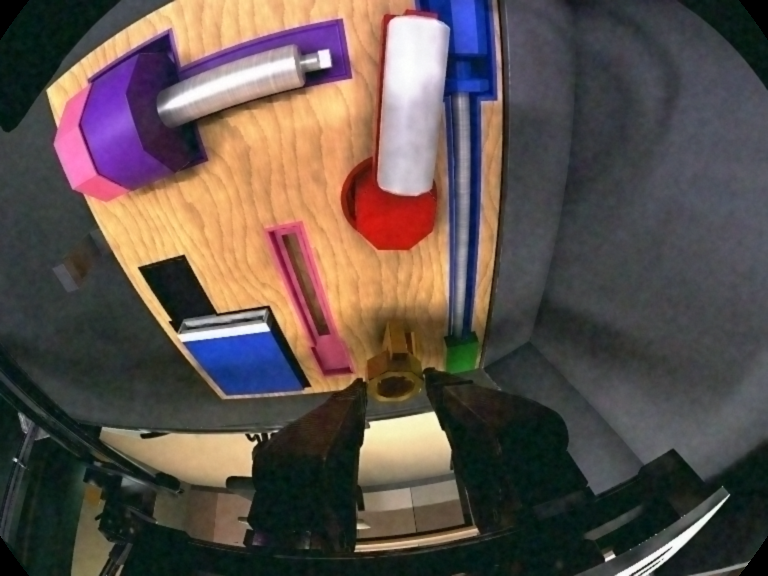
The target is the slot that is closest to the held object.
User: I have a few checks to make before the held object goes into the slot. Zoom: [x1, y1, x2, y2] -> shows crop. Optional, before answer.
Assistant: [290, 250, 440, 400]
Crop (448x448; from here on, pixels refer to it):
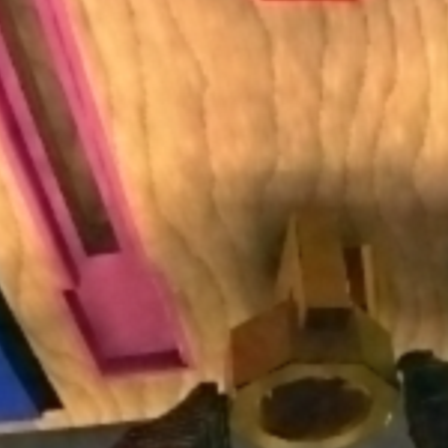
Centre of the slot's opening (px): (353, 316)
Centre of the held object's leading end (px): (297, 277)
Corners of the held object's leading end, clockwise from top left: (292, 203), (335, 205), (300, 340), (263, 339)
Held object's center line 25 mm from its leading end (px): (311, 395)
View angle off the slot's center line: 53°
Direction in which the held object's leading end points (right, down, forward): [-0.08, -0.63, 0.78]
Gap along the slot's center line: 1.0 mm
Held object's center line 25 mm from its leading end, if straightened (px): (313, 396)
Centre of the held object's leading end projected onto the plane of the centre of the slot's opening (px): (296, 273)
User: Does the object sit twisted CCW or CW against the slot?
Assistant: It sits twisted 15° CW.
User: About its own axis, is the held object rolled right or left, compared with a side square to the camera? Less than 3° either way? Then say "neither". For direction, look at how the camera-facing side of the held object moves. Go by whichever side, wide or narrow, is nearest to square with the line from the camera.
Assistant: Right
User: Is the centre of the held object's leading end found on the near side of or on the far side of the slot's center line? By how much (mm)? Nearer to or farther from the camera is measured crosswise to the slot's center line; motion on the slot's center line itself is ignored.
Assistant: Near side, 15.4 mm
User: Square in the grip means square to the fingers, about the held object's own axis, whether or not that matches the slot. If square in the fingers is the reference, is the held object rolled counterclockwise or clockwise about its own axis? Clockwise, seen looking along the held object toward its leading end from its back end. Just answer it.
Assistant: Clockwise
